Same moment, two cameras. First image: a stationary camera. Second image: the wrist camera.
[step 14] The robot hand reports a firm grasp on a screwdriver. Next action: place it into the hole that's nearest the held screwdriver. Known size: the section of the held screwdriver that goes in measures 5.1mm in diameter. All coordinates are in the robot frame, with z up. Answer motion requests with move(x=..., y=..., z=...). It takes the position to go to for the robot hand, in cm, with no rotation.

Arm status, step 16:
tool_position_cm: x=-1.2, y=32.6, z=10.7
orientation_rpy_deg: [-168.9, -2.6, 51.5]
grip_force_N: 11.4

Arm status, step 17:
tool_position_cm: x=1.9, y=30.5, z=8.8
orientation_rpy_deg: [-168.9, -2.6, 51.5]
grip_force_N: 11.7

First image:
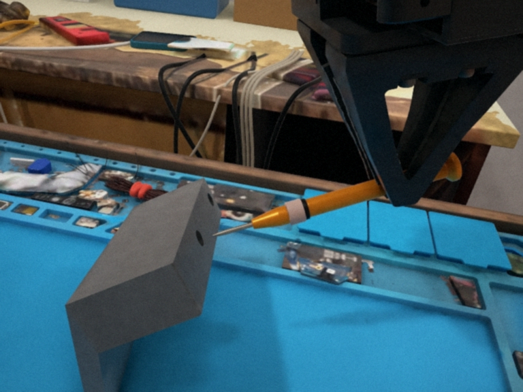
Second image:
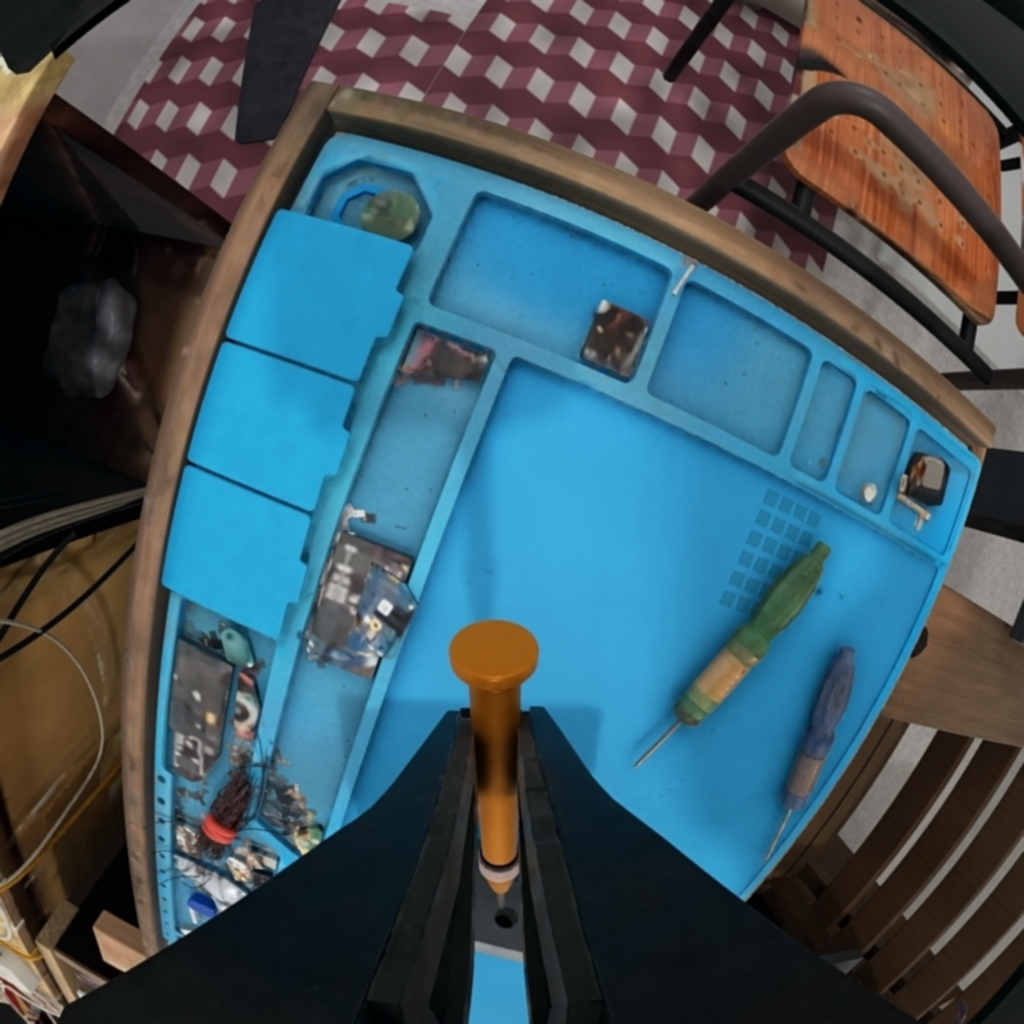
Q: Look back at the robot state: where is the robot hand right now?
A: x=1.9, y=30.5, z=8.8
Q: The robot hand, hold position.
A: move(x=1.9, y=30.5, z=8.8)
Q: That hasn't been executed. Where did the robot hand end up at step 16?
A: x=-1.2, y=32.6, z=10.7
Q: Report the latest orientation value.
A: [-168.9, -2.6, 51.5]
